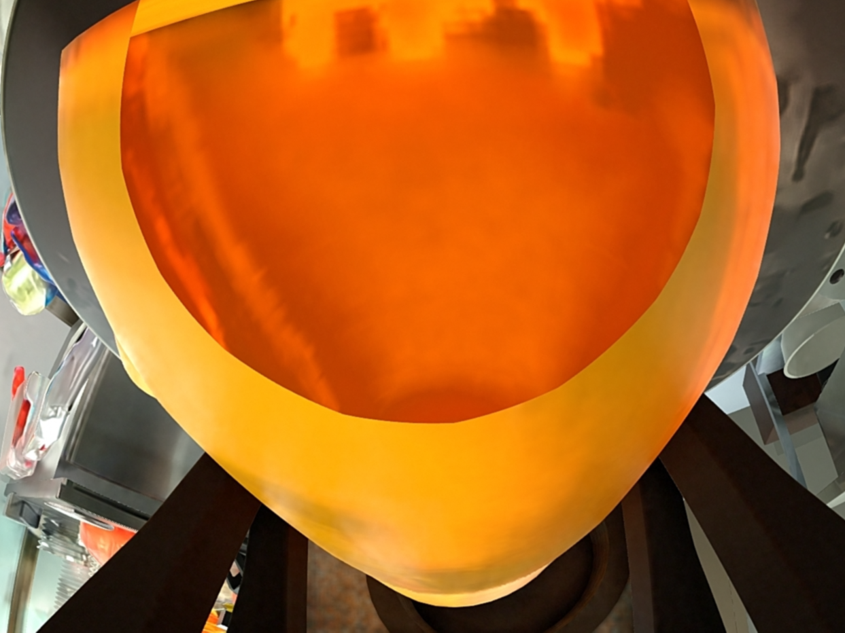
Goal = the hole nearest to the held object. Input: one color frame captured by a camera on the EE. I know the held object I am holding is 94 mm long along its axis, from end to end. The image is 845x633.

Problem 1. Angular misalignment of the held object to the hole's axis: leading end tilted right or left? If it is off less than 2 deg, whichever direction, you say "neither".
neither
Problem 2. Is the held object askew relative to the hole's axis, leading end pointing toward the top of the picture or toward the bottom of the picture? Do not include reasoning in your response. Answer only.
Down
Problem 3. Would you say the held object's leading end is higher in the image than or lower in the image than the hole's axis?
Higher
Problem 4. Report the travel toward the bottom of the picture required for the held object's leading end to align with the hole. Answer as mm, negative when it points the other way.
8.1
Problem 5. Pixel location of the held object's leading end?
(465, 513)
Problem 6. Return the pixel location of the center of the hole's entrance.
(500, 553)
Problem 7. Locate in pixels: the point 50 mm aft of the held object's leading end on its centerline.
(451, 364)
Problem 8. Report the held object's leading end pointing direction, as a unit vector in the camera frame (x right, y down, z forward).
[0.09, 0.74, 0.66]
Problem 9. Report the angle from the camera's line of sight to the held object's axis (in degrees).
22 deg
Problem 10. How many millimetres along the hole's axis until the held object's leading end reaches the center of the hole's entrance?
Can't tell exactly when looking along the axis: probably 0 to 11 mm. A side view would help.
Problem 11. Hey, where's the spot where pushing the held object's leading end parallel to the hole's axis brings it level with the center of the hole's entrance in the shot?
(467, 521)
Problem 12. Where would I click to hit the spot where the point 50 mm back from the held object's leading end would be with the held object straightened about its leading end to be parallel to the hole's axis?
(441, 412)
